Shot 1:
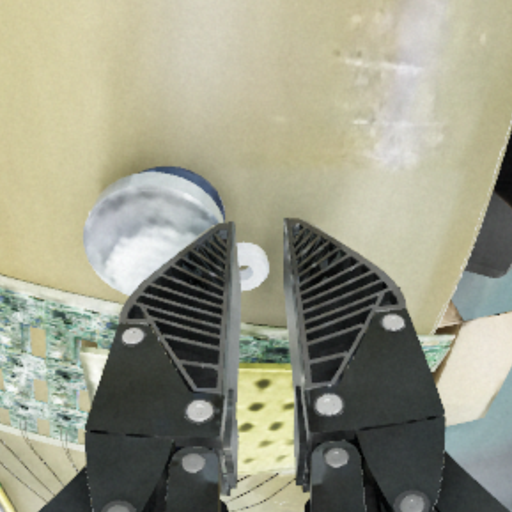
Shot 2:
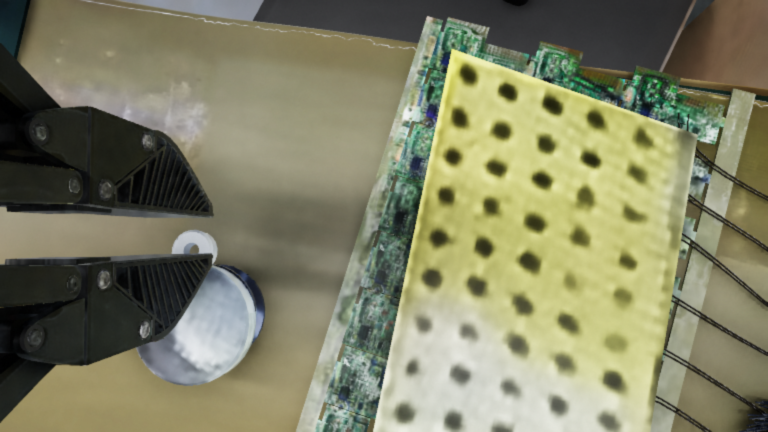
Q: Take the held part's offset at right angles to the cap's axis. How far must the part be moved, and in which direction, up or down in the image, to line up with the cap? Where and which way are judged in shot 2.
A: 27.1 mm down
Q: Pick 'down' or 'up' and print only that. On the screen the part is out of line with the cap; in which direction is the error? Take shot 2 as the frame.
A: up
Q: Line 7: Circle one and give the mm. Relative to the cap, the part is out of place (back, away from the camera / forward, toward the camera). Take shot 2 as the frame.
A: Forward, toward the camera, 5.8 mm
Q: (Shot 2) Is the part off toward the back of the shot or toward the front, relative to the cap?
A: Toward the front
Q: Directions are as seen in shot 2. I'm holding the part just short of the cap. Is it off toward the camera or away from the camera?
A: It's off toward the camera.
